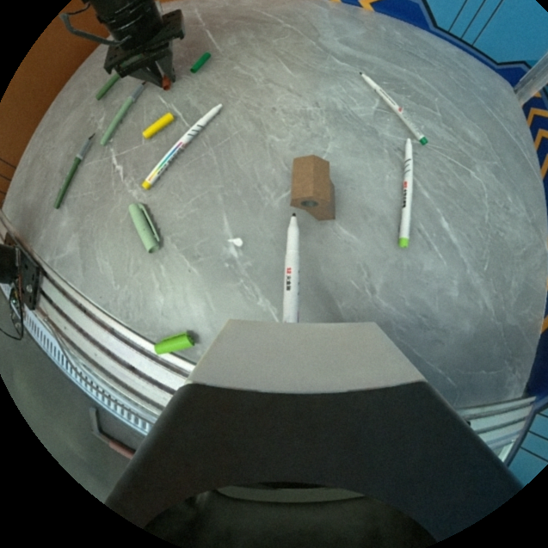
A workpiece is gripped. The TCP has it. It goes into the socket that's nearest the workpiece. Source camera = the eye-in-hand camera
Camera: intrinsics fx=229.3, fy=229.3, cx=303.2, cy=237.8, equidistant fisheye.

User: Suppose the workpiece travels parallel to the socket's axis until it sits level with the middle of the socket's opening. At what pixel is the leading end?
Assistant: (294, 205)

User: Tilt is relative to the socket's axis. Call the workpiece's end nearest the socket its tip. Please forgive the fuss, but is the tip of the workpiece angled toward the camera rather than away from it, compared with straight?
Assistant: No

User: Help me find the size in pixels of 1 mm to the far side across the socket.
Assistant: 0.5

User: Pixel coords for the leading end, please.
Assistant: (294, 213)

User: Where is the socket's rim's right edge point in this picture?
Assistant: (317, 204)

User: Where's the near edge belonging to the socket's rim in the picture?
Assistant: (309, 201)

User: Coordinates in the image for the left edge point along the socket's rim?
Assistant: (301, 203)

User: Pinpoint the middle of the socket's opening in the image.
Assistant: (309, 203)

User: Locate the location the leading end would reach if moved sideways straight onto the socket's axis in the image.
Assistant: (309, 211)

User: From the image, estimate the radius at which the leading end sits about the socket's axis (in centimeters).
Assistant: 1.2 cm
